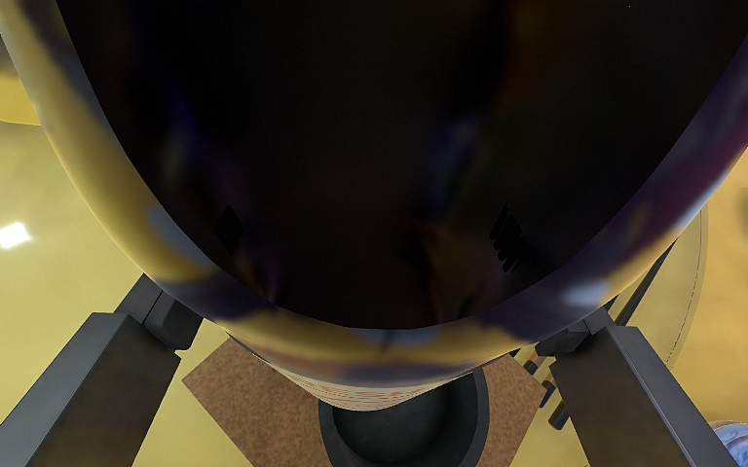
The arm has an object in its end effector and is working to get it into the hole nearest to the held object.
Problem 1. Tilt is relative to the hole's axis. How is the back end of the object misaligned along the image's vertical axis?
Tilted up
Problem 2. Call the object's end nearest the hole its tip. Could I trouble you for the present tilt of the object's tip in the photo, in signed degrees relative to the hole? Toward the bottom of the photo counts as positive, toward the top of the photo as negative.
+12°
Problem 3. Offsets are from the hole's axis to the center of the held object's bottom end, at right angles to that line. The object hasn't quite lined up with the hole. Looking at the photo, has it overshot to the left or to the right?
It has overshot to the left.
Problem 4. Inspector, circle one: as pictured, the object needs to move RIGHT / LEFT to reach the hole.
Right
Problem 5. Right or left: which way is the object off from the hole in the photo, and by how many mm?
Left, 26.5 mm
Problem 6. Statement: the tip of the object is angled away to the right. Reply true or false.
true
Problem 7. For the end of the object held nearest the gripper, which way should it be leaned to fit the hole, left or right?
right
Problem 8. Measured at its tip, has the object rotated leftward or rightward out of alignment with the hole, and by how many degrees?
Rightward, 8°
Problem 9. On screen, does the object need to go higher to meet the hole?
No
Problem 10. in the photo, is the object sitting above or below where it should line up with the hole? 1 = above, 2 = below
1
